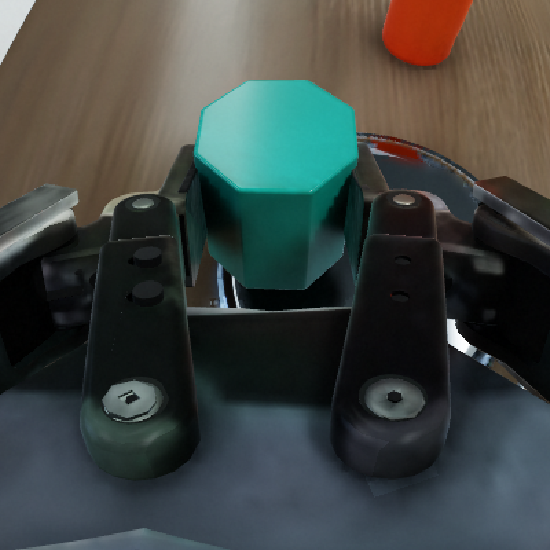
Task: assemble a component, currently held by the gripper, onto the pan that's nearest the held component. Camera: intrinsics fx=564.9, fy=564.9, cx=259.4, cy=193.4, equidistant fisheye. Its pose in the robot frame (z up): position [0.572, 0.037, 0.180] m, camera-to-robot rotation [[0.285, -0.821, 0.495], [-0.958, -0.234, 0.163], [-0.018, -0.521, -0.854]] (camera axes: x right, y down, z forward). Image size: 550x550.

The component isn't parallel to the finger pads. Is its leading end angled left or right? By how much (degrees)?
1° left
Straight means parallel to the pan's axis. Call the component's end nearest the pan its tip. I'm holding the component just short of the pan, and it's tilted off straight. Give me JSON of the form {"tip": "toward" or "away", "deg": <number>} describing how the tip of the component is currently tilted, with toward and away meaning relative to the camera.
{"tip": "toward", "deg": 9}
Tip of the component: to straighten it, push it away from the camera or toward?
Away
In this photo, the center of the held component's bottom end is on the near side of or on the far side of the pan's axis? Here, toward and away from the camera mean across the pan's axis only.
near side
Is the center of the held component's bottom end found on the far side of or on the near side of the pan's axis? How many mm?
7.5 mm to the near side
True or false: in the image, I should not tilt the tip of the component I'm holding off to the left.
False
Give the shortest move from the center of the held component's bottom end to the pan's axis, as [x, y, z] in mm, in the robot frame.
[8.9, -30.1, 0.0]
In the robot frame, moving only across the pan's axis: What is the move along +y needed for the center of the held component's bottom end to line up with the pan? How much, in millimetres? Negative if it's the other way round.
-30.1
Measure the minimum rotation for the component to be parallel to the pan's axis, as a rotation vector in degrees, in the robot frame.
[3, -9, 0]
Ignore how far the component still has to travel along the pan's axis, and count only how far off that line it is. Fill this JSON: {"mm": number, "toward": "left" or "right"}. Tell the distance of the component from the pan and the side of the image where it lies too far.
{"mm": 30.5, "toward": "left"}
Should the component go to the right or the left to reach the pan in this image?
The right
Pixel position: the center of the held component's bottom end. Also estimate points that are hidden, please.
x=277, y=232
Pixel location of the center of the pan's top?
x=376, y=258
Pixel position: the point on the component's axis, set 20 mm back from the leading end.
x=277, y=186
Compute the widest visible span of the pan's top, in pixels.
279
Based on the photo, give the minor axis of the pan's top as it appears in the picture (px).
252
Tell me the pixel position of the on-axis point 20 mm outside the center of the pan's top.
x=387, y=229
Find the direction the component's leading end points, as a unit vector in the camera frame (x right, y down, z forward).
[0.02, 0.65, 0.76]
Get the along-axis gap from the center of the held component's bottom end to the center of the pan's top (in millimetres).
18.7
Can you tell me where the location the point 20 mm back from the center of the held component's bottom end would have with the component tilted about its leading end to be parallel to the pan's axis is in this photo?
x=278, y=196
